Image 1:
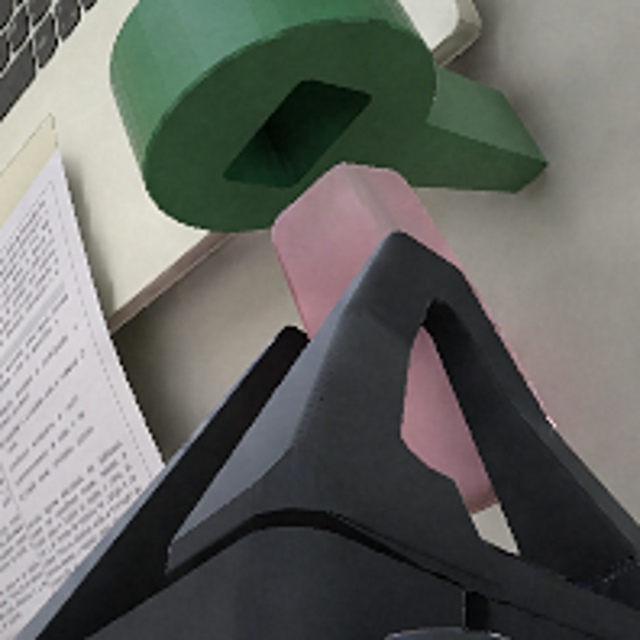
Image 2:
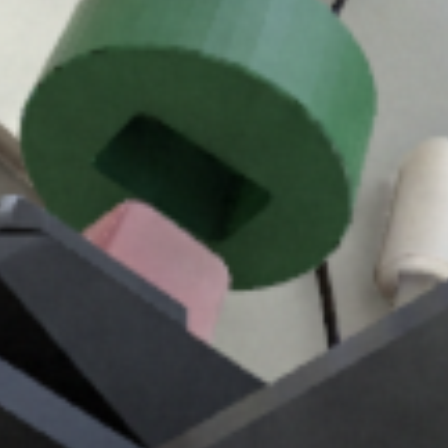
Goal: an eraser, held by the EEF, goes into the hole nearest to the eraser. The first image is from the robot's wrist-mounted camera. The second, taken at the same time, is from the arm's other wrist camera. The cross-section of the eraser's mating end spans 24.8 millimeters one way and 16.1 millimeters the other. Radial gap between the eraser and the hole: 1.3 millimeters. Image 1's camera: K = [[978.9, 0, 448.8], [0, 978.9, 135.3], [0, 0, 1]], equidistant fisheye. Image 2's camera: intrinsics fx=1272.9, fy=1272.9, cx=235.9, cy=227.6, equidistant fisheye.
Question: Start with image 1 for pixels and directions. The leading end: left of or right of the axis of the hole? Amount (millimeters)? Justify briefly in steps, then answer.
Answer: Leading end at [329, 193], hole at [296, 137]
Gap along the axis ≈ 13.8 mm
Pushed straight in, it lands at [300, 135]
Its miss has a component of 3.5 px right
Scale that way ≈ 5.44 px/mm
Offset = 3.5 / 5.44 = 0.6 mm
So: right, 0.6 mm
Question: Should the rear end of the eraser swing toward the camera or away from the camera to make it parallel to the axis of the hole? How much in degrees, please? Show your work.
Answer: Leading end at [329, 193]
50 mm back along its center line: [462, 445]
If it were straight, that would be at [458, 442]
The difference has a component of 6.0 px away from the camera
At about 1.49 px/mm, that's 6.0 / 1.49 = 4.0 mm
Its rear end leans asin(4.0 / 50) = 5° that way, so its leading end points toward the camera
So: toward, 5°
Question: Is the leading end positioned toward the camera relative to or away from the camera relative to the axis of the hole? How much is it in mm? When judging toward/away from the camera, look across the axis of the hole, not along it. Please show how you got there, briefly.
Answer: Image 1: leading end at [329, 193], hole at [296, 137]
Image 2: leading end at [160, 244], hole at [181, 180]
Let g be the gap along the axis, d the offset away from image 1's camera, and s the offset to the right in image 1
s ≈ 0.6 mm
In image 1 it looks 11.4 mm out along the axis: 0.83 g + 0.56 d = 11.4
In image 2 it looks 0.4 mm across the axis (right is positive): -0.82 d + 0.57 s = 0.4
Solving: g = 13.8 mm, d = -0.1 mm
So: toward, 0.1 mm
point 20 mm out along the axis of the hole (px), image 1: [339, 223]
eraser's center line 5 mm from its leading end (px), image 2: [149, 267]
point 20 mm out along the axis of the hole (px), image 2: [148, 270]
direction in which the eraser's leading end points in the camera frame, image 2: [0.30, -0.74, 0.60]
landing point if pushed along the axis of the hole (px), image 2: [182, 183]
